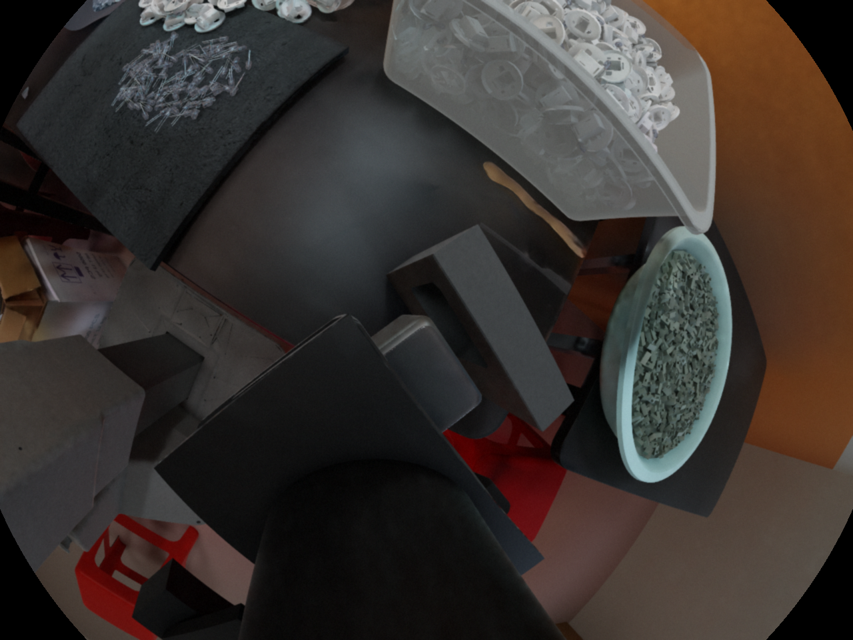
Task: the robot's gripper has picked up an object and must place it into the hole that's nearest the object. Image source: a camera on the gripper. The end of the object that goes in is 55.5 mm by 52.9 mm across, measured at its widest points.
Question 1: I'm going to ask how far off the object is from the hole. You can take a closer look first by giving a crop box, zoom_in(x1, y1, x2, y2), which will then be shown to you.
zoom_in(350, 230, 550, 430)
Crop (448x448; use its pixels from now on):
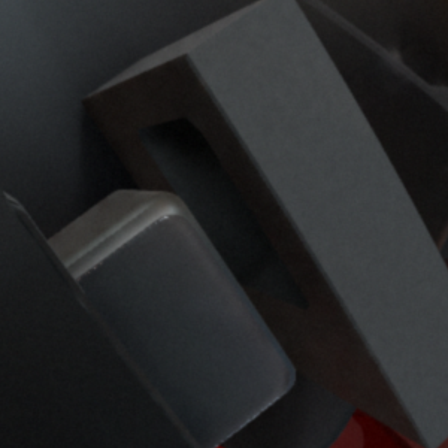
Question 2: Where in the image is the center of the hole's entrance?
(217,213)
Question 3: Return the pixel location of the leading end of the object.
(208,275)
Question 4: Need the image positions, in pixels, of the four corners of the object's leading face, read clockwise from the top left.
(122,182), (178,188), (311,384), (229,335)
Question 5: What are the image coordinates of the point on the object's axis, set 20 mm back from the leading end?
(142,327)
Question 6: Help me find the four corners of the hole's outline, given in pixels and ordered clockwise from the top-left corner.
(131,126), (191,117), (320,318), (235,281)
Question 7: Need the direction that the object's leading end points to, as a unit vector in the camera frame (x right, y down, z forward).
[0.78, -0.59, 0.21]
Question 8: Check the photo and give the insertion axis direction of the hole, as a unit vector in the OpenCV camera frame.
[0.79, -0.59, 0.20]
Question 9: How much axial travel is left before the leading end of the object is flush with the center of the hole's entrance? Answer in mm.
14 mm
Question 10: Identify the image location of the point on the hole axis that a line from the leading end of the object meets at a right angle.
(175,245)
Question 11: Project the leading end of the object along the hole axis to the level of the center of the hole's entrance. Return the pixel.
(253,240)
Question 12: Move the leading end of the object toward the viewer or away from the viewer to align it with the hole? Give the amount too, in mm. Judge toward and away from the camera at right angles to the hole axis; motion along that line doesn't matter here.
away, 12 mm
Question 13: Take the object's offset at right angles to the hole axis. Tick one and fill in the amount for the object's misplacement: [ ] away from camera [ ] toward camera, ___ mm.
Toward camera, 12 mm
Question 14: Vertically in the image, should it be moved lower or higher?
Higher
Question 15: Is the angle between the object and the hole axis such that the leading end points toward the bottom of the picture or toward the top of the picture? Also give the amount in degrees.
0°
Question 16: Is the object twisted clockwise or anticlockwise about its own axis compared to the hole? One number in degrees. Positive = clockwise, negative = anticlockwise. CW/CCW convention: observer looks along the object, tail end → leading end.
-1
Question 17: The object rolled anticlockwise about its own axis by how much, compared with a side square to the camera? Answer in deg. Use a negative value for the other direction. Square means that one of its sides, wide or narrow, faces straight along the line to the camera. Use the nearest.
-19
